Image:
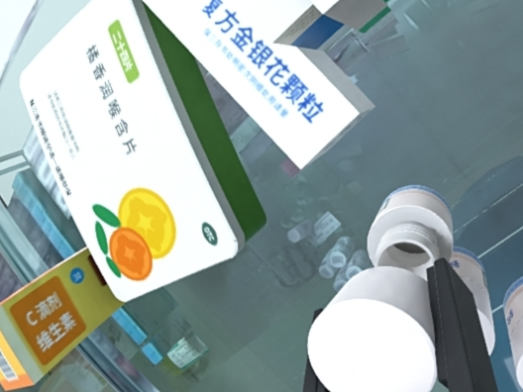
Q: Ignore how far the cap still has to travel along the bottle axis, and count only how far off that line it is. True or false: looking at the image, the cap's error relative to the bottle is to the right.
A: False
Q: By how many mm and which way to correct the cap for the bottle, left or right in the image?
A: 0.7 mm right
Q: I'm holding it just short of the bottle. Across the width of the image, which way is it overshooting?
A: To the left.
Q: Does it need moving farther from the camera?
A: No.
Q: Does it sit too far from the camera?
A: Yes.
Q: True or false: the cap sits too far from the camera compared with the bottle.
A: True
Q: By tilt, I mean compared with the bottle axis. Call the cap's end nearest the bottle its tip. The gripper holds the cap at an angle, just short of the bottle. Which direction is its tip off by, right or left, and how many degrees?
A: Right, 7.6 degrees
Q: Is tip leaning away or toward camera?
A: away
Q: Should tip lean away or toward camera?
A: toward
